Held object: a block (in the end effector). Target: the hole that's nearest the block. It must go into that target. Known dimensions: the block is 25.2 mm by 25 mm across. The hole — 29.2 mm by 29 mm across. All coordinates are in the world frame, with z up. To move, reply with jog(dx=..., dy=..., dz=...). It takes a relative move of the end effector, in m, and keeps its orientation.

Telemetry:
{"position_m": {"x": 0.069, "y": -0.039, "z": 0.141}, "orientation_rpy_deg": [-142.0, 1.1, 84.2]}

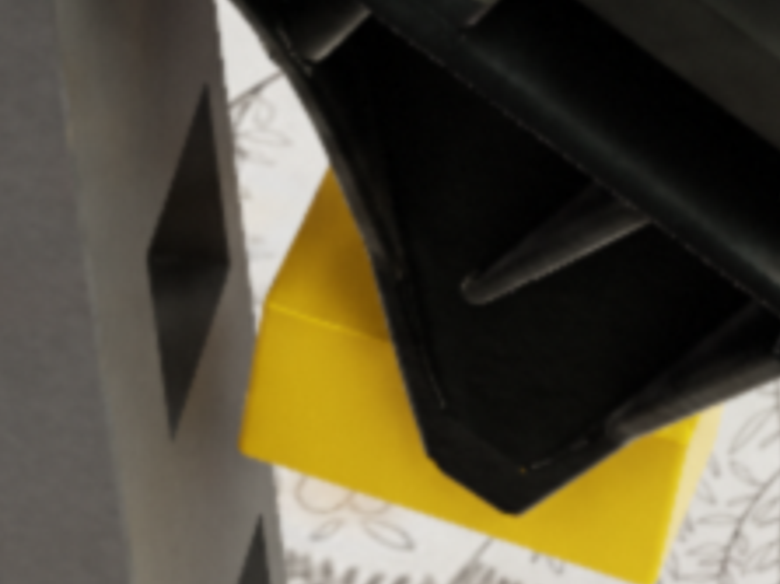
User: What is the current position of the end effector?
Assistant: {"x": 0.069, "y": -0.039, "z": 0.141}
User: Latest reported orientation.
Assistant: [-142.0, 1.1, 84.2]
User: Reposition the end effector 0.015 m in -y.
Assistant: jog(dx=0.000, dy=-0.015, dz=0.000)
